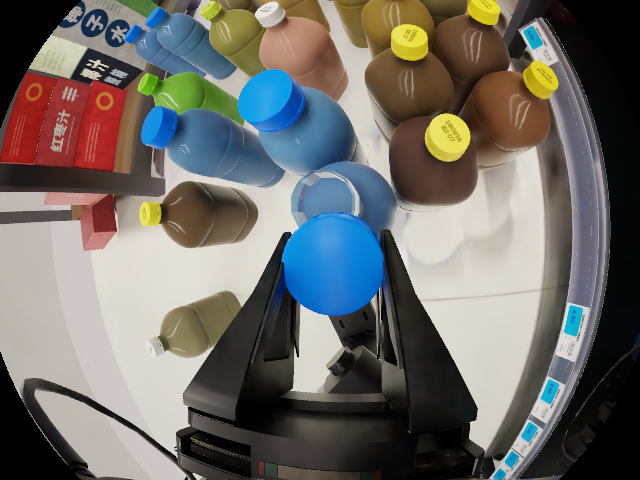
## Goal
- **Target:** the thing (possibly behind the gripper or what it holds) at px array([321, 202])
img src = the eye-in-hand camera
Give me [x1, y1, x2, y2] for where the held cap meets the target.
[150, 130, 450, 430]
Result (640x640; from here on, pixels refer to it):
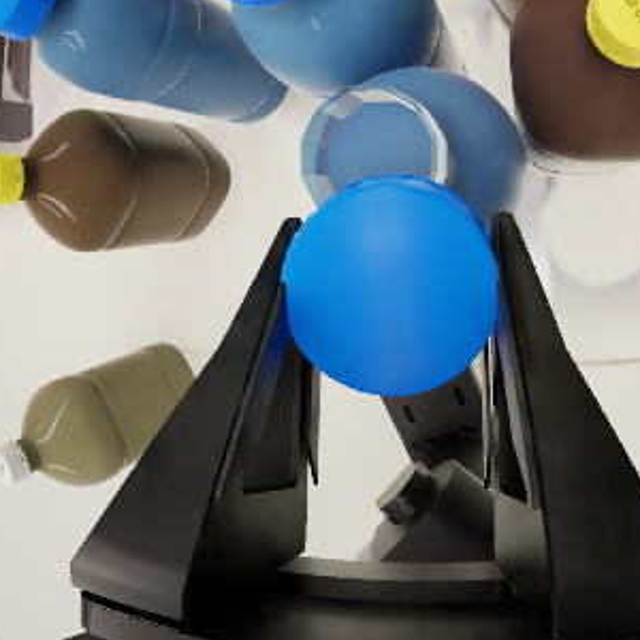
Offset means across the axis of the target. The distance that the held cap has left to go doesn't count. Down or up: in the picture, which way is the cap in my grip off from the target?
down
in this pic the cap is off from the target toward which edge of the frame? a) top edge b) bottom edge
b
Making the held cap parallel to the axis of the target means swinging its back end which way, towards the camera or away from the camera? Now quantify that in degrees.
away, 10 degrees
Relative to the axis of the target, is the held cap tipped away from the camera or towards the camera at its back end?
towards
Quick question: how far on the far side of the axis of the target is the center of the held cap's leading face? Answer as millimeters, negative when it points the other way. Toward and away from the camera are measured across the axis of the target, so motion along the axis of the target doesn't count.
-8.5
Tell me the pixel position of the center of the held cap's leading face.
(395, 273)
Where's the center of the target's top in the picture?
(365, 155)
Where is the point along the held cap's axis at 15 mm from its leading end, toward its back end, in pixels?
(389, 291)
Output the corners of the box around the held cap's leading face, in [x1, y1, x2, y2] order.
[298, 173, 494, 365]
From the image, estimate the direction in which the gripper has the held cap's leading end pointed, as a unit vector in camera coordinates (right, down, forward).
[0.14, -0.15, 0.98]
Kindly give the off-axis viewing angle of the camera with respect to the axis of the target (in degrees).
19 degrees
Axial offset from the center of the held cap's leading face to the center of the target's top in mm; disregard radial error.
12.6 mm
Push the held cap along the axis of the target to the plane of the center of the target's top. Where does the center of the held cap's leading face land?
(408, 266)
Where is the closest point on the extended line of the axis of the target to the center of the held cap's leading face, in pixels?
(347, 150)
